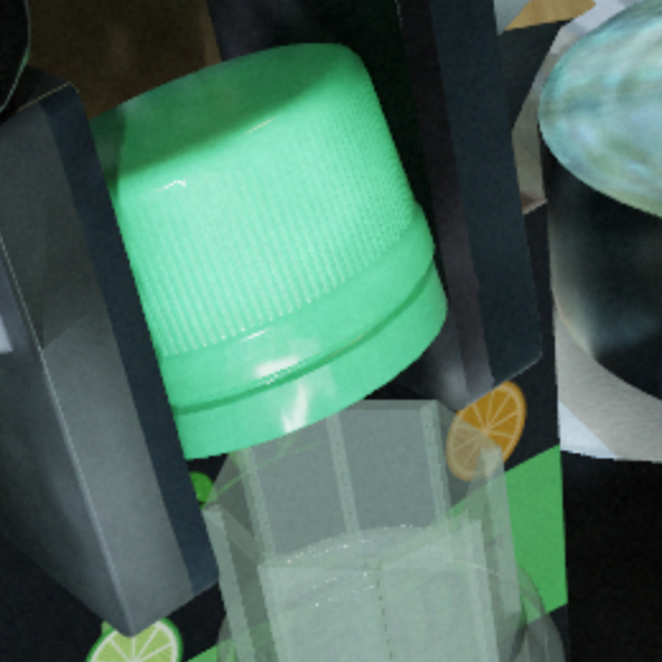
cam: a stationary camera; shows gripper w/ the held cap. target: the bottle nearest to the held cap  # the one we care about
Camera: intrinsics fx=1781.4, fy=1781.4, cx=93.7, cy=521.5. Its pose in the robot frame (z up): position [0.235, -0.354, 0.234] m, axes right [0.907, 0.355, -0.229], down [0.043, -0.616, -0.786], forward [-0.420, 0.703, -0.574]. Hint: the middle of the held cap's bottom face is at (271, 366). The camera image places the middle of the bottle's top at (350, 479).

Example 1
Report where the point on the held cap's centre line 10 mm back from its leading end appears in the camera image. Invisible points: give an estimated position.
(218, 235)
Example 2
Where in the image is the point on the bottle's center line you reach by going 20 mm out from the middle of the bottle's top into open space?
(303, 222)
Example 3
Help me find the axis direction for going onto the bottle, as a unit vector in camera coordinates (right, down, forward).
[0.23, 0.79, 0.57]
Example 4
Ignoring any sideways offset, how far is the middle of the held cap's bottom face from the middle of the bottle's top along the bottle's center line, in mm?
7.6 mm
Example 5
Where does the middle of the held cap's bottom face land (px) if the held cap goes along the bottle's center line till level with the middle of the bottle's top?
(289, 456)
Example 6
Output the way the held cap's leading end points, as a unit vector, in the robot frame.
[0.23, -0.10, -0.97]
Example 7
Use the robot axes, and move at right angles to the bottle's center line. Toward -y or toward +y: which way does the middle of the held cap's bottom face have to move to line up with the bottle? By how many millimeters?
-y, 2.5 mm
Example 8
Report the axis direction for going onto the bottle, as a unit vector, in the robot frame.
[0.00, 0.00, -1.00]
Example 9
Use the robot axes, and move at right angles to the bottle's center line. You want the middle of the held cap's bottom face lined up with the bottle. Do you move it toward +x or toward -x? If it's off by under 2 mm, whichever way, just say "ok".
+x
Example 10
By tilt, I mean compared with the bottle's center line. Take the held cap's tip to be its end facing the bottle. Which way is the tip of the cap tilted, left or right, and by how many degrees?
Right, 9.9 degrees
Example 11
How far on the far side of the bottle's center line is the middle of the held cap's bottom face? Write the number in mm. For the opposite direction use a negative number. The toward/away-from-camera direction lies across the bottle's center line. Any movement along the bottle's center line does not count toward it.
4.2
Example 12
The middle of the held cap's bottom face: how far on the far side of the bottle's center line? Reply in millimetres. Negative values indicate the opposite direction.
4.2
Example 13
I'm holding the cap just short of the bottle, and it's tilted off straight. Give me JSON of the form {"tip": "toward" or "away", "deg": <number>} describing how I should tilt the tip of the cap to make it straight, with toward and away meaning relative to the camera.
{"tip": "away", "deg": 10.5}
